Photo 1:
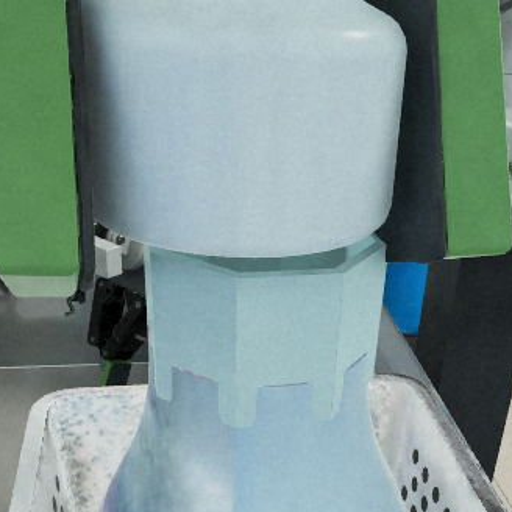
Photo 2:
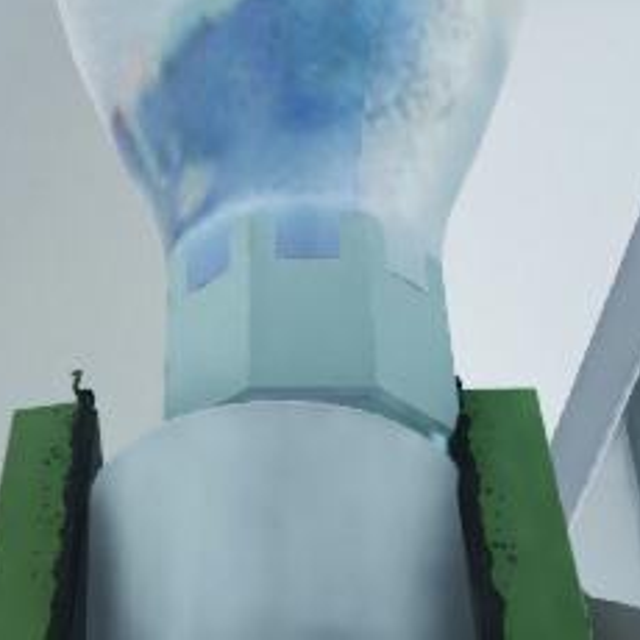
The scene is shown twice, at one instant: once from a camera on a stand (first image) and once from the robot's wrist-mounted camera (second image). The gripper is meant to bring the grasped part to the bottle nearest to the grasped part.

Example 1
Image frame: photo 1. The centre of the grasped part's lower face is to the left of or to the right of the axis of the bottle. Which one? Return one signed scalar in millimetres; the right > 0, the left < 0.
-3.1
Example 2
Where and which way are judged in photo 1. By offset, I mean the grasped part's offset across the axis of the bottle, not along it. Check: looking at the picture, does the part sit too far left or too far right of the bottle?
Too far left
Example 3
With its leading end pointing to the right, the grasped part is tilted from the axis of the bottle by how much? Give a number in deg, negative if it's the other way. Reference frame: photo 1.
-1
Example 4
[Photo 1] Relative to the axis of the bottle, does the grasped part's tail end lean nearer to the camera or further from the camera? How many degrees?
0°
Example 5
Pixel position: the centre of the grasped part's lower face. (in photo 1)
x=237, y=206
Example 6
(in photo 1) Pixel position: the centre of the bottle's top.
x=263, y=228
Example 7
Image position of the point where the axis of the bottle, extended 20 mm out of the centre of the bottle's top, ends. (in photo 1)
x=269, y=44
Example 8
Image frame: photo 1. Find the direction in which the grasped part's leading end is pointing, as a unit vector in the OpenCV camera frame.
[-0.07, 0.86, 0.51]
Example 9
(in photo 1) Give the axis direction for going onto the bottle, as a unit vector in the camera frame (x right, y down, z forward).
[-0.07, 0.86, 0.50]
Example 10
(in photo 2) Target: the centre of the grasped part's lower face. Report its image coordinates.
x=277, y=494
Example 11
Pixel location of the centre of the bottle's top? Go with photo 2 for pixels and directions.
x=310, y=466
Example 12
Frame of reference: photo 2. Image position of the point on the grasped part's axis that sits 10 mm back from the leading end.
x=281, y=605
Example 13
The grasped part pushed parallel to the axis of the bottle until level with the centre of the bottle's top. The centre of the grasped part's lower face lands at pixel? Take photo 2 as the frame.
x=276, y=465
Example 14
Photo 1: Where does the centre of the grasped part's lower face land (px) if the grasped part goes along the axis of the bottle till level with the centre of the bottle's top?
x=237, y=229
